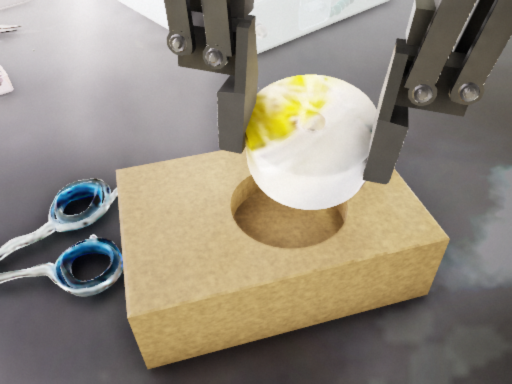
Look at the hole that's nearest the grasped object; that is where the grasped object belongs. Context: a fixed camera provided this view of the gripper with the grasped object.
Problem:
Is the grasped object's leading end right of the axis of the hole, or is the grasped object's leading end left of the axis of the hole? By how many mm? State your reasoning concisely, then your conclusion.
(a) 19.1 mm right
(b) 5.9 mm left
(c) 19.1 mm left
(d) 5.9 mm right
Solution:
Bottom at x=308, y=157, hole at x=288, y=203
Gap along the axis ≈ 19.5 mm
Pushed straight in, it lands at x=305, y=199
Its miss has a component of 16.6 px right
Scale that way ≈ 2.79 px/mm
Offset = 16.6 / 2.79 = 5.9 mm
=> d

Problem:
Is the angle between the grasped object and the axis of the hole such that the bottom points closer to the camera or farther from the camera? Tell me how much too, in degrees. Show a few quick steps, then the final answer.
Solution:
If it were straight, the grasped object would be seen about 52° from end-on
It's seen about 37° from end-on
Its tail end leans 52 - 37 = 15° closer to the camera, so its bottom points farther from the camera
=> Farther, 15 deg

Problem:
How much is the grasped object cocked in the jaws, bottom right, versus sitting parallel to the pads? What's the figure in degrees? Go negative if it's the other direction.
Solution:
0

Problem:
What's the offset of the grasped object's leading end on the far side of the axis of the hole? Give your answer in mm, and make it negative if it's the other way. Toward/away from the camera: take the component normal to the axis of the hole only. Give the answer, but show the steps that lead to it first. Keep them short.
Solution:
Bottom at x=308, y=157, hole at x=288, y=203
Gap along the axis ≈ 19.5 mm
Pushed straight in, it lands at x=305, y=199
Its miss has a component of 4.5 px farther from the camera
Scale that way ≈ 1.93 px/mm
Offset = 4.5 / 1.93 = 2.3 mm
=> 2.3
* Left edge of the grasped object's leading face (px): x=246, y=154
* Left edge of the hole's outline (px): x=230, y=200
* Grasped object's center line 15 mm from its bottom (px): x=311, y=127
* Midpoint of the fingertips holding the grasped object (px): x=305, y=147
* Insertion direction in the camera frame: [0.02, 0.73, 0.68]
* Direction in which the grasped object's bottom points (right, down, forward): [0.04, 0.53, 0.84]
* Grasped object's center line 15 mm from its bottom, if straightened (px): x=311, y=119
